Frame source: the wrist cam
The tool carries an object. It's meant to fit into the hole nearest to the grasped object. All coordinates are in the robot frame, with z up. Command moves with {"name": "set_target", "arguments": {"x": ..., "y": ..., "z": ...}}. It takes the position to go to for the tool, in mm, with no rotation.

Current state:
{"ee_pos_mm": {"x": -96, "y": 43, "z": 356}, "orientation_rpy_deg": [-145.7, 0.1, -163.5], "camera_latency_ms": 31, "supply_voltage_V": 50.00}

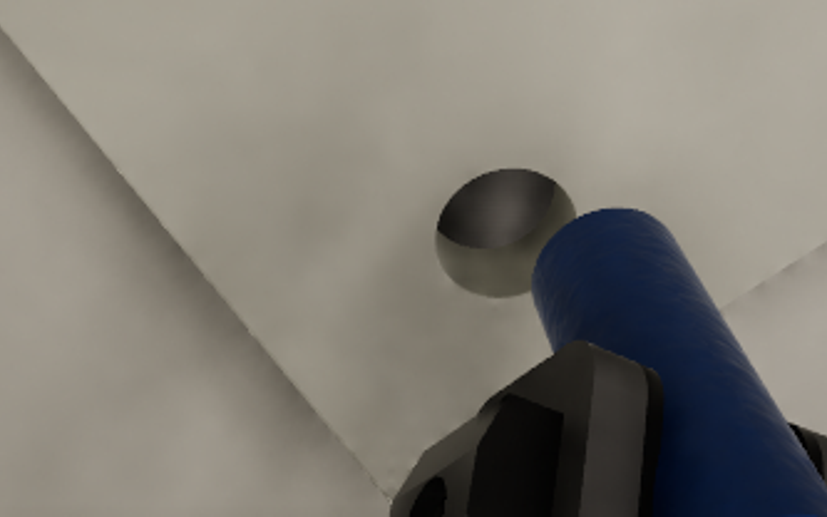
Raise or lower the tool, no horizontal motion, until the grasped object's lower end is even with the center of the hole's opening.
{"name": "set_target", "arguments": {"x": -96, "y": 43, "z": 332}}
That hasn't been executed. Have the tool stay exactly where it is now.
{"name": "set_target", "arguments": {"x": -96, "y": 43, "z": 356}}
